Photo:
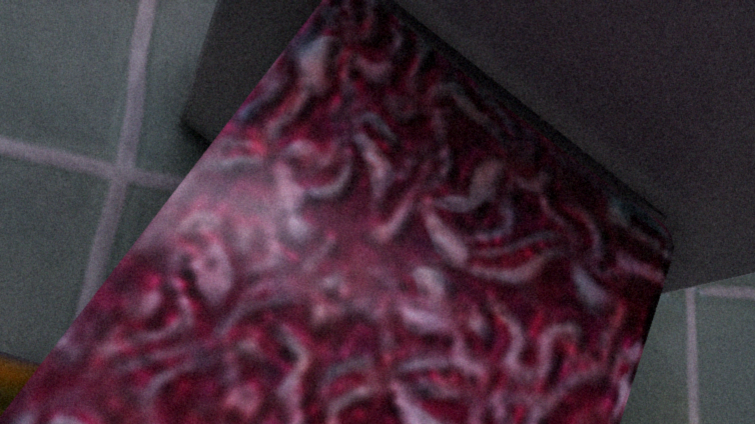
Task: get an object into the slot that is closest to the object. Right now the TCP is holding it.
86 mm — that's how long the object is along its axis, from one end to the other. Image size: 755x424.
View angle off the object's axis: 50.1 degrees
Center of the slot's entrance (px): x=506, y=97
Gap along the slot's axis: 3.0 mm
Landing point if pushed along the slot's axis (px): x=526, y=97
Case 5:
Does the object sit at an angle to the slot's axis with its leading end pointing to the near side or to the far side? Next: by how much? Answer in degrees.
Far side, 1.1 degrees
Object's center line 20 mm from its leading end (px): x=457, y=233
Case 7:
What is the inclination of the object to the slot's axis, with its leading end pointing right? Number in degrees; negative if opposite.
-0.6
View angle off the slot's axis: 50.4 degrees
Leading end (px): x=518, y=113
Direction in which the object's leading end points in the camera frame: [0.45, -0.77, 0.46]
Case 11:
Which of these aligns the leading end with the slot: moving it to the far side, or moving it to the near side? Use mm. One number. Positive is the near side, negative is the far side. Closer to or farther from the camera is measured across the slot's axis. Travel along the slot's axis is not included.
-1.7
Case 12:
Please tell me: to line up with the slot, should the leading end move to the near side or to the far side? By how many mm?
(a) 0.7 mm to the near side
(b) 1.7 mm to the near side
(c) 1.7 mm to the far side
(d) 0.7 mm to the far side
c
